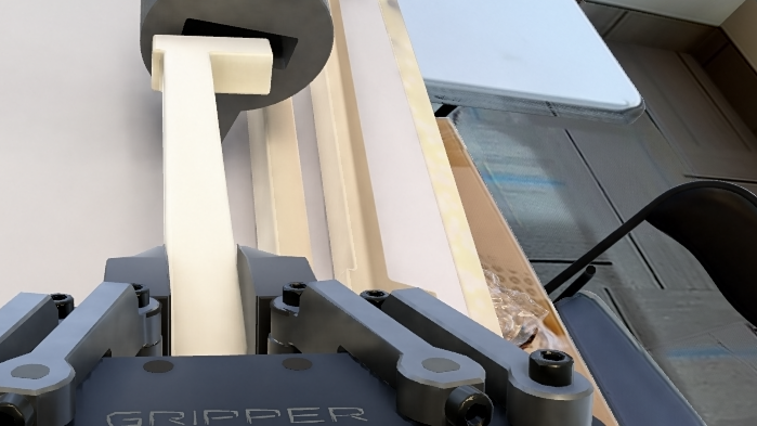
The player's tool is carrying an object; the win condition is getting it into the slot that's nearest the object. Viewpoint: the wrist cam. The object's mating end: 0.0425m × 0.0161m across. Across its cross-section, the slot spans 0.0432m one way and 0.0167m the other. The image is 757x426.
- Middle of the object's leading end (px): x=209, y=55
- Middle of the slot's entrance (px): x=237, y=44
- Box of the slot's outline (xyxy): [175, 17, 299, 70]
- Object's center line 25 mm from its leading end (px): x=213, y=83
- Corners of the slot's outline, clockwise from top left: x=186, y=17, x=299, y=38, x=285, y=70, x=175, y=51
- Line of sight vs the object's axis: 22.7°
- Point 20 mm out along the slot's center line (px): x=240, y=82
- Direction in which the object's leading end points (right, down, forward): [-0.05, -0.44, 0.90]
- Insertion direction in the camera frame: [-0.04, -0.72, 0.70]
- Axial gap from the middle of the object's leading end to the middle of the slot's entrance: 4.9 mm
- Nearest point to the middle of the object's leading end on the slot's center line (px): x=238, y=53
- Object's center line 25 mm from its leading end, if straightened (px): x=212, y=104
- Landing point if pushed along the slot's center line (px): x=209, y=47
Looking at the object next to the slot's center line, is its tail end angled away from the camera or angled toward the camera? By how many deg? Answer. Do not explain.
Toward, 19.6°
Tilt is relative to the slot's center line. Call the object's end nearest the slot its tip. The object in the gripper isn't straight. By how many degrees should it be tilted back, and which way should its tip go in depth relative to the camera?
19.6°, tip toward the camera
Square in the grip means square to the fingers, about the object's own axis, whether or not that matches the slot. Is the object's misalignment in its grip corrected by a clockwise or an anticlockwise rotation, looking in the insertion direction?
Anticlockwise
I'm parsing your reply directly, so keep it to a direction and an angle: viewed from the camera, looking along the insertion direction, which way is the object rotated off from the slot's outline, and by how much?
counterclockwise 11.2°
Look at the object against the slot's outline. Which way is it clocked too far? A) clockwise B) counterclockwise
B
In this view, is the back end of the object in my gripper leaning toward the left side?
No
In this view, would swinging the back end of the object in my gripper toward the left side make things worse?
No
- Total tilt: 19.7°
